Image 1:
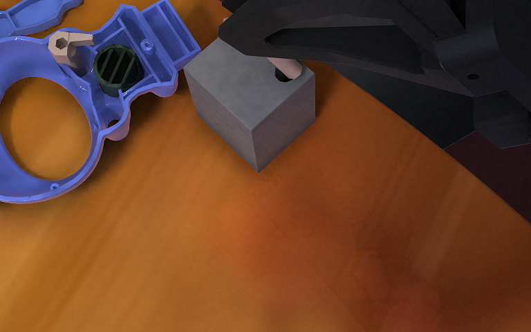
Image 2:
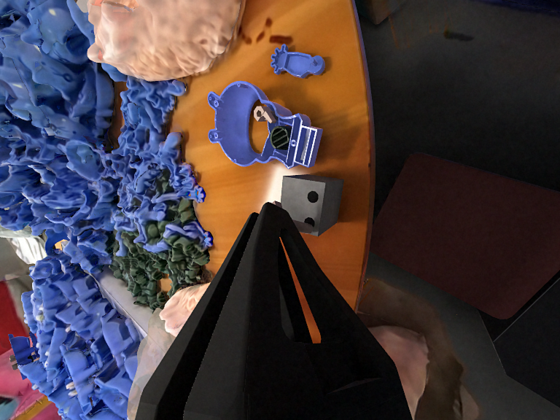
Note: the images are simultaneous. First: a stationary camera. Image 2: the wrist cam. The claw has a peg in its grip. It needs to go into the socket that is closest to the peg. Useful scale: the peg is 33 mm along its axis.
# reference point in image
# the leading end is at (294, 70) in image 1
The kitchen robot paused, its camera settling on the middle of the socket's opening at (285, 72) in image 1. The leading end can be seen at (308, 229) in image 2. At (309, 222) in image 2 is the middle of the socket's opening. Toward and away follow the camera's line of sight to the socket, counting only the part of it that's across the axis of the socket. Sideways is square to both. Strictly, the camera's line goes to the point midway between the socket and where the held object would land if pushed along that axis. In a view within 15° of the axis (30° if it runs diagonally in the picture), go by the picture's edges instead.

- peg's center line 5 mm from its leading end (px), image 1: (287, 63)
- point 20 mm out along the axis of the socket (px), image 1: (282, 42)
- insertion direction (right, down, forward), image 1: [0.06, 0.37, 0.93]
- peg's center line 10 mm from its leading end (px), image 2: (298, 226)
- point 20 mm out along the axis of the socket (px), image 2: (294, 231)
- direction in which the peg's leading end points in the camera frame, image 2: [0.70, 0.21, 0.68]
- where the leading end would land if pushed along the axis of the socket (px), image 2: (311, 227)
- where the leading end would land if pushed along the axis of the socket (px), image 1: (294, 74)
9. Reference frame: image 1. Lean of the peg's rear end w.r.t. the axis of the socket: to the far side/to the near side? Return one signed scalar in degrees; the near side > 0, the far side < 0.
-3
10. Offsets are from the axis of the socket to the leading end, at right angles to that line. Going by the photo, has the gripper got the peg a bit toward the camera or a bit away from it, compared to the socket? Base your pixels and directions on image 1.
A bit toward the camera, 1 mm.
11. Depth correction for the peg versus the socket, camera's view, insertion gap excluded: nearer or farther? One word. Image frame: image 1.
farther
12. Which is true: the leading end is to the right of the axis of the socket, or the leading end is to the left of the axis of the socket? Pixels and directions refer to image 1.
right
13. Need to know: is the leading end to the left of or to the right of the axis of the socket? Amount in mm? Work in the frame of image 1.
3 mm right
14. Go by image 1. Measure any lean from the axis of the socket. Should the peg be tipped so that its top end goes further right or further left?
right
